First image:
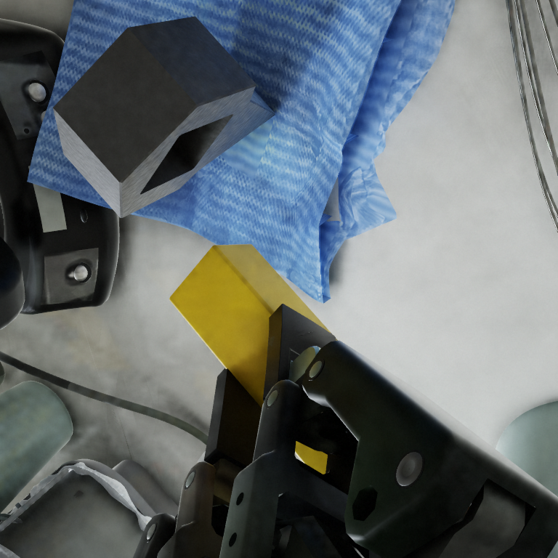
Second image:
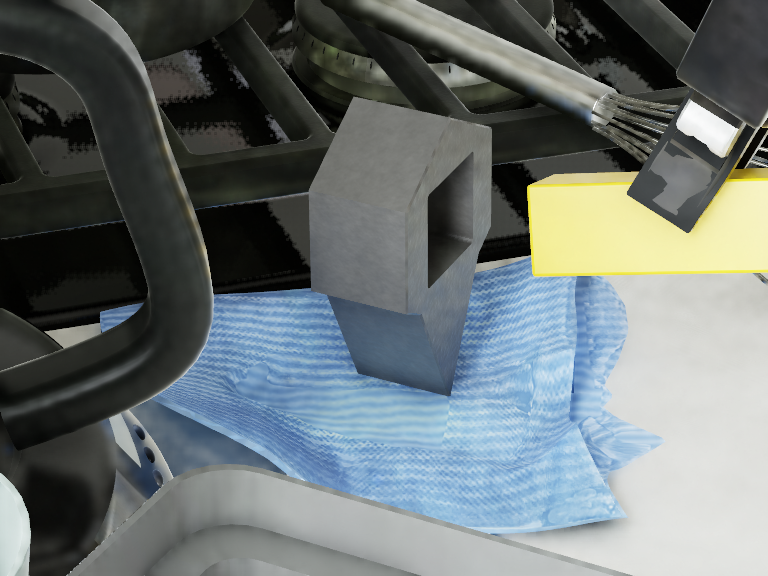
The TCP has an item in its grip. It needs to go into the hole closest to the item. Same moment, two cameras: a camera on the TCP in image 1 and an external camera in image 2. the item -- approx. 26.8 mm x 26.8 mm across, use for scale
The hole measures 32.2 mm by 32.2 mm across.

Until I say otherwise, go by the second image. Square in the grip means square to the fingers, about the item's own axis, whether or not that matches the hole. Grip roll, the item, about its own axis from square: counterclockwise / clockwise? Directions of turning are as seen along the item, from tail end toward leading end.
clockwise
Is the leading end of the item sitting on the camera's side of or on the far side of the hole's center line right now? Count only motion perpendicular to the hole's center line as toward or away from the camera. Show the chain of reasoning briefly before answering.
The second image: leading end at x=542, y=225, hole at x=450, y=219
The first image: leading end at x=210, y=269, hole at x=187, y=153
Let g be the gap along the axis, d the offset away from the second image's camera, and s the offset downward in the second image
s ≈ -4.6 mm
In the second image it looks 26.4 mm out along the axis: 0.93 g + 0.37 d = 26.4
In the first image it looks -21.3 mm across the axis (right is positive): 0.99 d + 0.14 s = -21.3
Solving: g = 36.7 mm, d = -20.9 mm
So: camera's side
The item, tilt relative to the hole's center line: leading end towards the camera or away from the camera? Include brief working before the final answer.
If it were straight, the item would be seen about 70° from end-on
It's seen about 73° from end-on
Its tail end leans 73 - 70 = 3° away from the camera, so its leading end points towards the camera
So: towards
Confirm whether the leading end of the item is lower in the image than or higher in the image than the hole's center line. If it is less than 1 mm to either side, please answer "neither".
higher
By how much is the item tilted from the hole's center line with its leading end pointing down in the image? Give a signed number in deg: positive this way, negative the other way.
+14
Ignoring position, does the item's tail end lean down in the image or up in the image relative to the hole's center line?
up
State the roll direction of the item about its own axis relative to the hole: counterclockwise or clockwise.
clockwise
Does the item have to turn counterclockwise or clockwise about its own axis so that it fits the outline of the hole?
counterclockwise
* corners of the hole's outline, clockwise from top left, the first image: x=179, y=135, x=234, y=113, x=193, y=169, x=138, y=195
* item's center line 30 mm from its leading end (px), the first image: x=264, y=332
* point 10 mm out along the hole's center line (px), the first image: x=205, y=174
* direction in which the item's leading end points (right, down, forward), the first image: [-0.64, -0.72, 0.26]
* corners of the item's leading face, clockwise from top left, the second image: x=525, y=185, x=552, y=173, x=558, y=263, x=531, y=277
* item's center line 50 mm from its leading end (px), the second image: x=709, y=221
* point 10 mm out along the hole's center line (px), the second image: x=480, y=226
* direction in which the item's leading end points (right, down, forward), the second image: [-0.94, 0.02, 0.35]
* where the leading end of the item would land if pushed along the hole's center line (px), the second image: x=428, y=198
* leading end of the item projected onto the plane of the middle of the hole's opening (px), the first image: x=142, y=192
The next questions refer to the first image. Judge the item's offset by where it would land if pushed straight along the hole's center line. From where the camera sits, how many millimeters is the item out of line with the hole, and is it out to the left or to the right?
21.4 mm, to the left
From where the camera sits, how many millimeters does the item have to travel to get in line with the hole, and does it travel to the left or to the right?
21.4 mm, to the right
